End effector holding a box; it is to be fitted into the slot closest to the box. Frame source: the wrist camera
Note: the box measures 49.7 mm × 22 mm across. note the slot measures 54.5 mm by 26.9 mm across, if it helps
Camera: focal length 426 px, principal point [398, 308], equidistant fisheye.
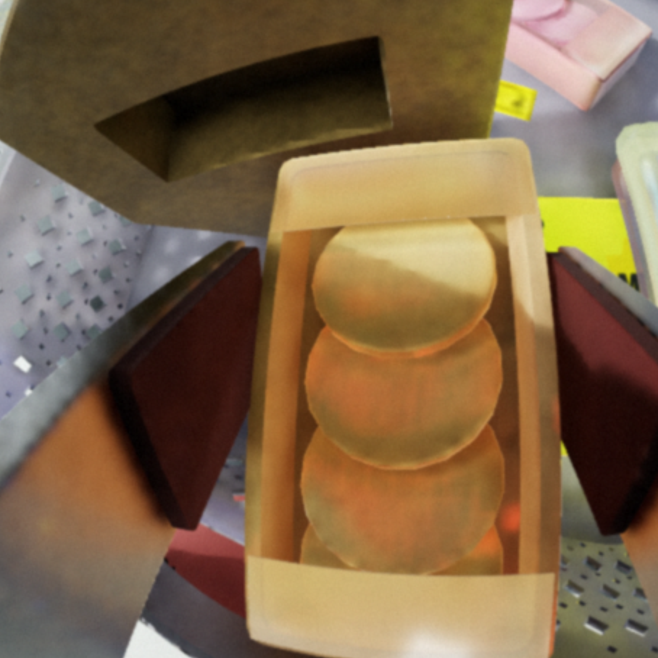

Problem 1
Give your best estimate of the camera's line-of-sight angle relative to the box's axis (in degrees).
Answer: 53.7

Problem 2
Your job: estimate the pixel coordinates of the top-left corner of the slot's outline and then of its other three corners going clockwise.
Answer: [91, 125], [381, 34], [396, 128], [164, 184]

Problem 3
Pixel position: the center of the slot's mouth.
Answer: [246, 119]

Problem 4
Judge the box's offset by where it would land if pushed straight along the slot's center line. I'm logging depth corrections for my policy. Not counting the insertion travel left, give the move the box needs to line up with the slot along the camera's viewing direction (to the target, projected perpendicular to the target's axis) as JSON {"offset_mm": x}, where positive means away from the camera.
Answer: {"offset_mm": -16.0}

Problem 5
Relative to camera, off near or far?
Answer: Far

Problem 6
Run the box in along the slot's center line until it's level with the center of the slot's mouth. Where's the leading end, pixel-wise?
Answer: [402, 148]

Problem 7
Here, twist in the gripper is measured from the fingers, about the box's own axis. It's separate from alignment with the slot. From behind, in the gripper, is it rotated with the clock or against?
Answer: against

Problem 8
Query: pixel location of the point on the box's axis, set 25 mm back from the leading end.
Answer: [406, 283]

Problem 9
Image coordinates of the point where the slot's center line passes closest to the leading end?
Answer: [245, 150]

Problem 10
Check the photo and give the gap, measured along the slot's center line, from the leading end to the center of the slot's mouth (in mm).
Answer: 7.2

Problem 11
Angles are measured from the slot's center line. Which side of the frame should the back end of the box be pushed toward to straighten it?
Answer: Right

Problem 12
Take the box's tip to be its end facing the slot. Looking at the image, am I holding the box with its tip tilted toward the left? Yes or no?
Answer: No

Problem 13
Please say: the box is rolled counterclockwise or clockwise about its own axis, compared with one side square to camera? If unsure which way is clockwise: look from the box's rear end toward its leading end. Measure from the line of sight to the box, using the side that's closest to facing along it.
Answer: Counterclockwise

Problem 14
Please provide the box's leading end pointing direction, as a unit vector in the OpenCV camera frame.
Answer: [0.01, -0.95, 0.32]

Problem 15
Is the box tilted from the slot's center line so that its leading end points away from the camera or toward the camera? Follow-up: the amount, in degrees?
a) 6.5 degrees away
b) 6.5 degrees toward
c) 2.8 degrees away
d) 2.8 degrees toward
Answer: a

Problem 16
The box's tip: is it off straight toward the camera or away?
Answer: Away, by 6.5°.

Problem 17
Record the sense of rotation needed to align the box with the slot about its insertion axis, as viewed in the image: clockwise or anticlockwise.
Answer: clockwise

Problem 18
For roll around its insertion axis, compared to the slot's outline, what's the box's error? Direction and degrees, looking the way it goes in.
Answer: Counterclockwise 4.3°

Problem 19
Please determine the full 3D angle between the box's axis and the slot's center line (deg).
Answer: 11.3

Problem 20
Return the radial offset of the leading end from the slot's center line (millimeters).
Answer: 34.8
